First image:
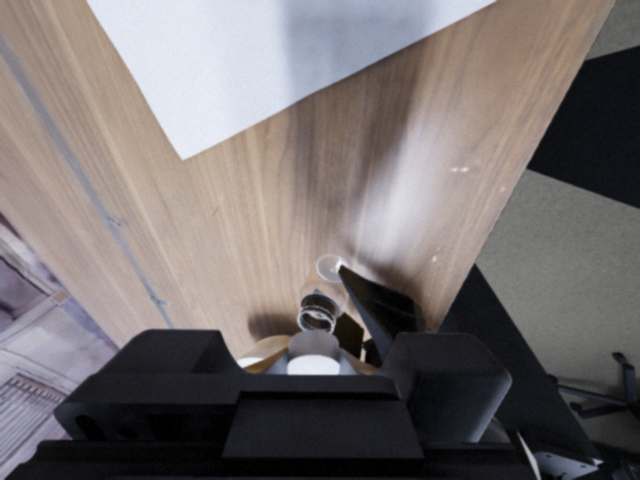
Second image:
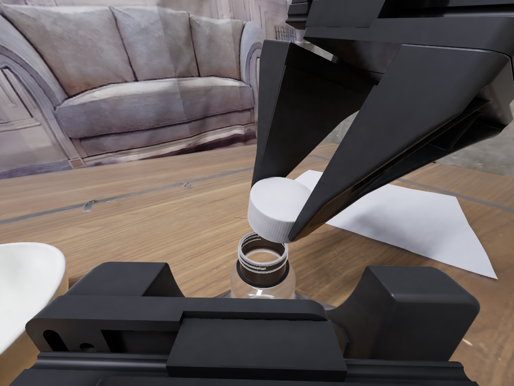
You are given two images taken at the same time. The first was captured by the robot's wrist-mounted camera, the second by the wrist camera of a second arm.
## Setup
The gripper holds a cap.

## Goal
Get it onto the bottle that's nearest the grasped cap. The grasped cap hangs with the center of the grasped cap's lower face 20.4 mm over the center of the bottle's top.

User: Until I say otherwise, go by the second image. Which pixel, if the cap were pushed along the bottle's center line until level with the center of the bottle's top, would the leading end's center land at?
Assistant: (276, 245)
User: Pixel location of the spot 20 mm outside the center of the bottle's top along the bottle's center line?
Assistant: (263, 219)
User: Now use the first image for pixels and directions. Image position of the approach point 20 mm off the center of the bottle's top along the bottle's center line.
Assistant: (308, 346)
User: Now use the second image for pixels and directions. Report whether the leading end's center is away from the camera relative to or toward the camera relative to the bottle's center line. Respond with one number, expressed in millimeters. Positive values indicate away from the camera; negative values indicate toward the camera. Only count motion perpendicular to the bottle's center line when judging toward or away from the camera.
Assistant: -0.3
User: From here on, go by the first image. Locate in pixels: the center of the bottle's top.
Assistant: (314, 324)
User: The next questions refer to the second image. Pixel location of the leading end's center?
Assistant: (277, 219)
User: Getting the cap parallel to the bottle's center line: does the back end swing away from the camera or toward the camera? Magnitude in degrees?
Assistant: 13° away
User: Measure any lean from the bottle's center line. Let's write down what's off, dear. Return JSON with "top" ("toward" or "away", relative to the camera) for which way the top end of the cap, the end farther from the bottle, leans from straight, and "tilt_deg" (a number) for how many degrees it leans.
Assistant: {"top": "toward", "tilt_deg": 13}
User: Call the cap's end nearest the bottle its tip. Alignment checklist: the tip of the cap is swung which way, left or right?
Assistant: left
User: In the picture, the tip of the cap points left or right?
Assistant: left
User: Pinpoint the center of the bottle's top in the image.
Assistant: (263, 244)
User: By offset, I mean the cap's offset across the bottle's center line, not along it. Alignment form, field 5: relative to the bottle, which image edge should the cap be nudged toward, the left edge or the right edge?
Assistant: Left edge
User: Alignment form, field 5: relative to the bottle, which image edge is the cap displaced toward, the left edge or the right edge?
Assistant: Right edge
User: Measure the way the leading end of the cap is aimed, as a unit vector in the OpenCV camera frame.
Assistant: [-0.11, 0.77, 0.63]
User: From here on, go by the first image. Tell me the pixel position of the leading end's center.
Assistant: (314, 344)
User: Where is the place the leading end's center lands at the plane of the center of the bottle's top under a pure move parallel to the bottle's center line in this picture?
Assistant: (321, 321)
